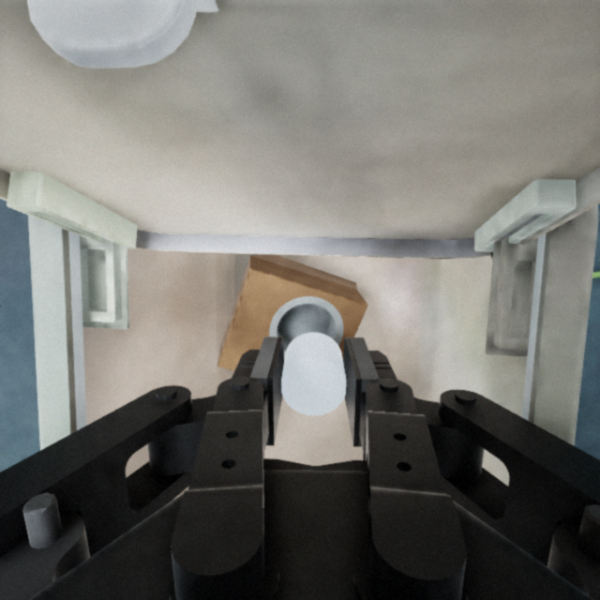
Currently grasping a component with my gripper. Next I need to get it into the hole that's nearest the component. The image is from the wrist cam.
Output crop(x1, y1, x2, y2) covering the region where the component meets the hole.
crop(240, 280, 390, 430)
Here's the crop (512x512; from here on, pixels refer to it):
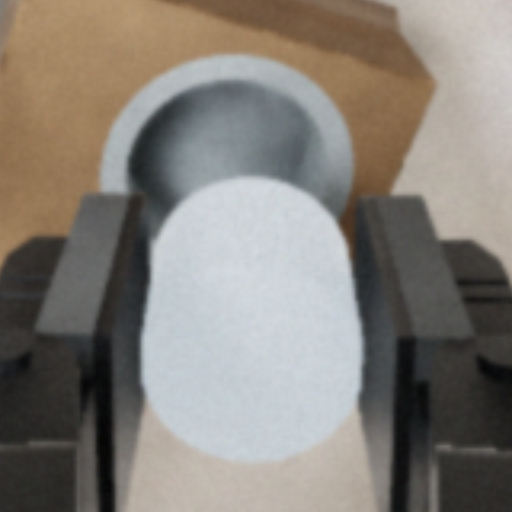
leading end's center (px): (250, 268)
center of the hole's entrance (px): (228, 175)
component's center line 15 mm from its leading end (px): (251, 326)
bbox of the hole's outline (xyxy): [126, 79, 328, 266]
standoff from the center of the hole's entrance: 22.3 mm
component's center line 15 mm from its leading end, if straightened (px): (269, 333)
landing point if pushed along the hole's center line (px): (227, 190)
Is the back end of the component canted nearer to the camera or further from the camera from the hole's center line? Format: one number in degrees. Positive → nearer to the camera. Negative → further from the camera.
5
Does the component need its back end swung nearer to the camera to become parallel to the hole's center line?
no
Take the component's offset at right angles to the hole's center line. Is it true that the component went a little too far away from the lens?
Yes
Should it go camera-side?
Yes.
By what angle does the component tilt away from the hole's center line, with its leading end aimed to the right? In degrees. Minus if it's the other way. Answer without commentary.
6
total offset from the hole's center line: 2.2 mm
